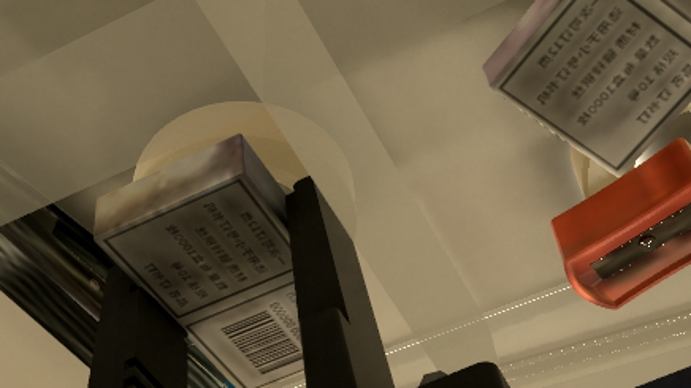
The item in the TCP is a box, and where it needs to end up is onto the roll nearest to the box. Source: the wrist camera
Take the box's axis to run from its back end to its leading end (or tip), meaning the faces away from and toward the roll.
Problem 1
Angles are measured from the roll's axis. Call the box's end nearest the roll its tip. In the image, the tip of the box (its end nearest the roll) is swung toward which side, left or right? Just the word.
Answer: left

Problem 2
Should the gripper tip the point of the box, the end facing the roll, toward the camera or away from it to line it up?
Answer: Away from it

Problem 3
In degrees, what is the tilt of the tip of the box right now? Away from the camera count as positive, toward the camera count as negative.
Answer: -3°

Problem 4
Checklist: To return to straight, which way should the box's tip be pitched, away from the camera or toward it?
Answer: The tip should be pitched 3° away from the camera.

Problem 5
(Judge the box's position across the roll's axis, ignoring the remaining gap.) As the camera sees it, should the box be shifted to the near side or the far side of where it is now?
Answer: the far side
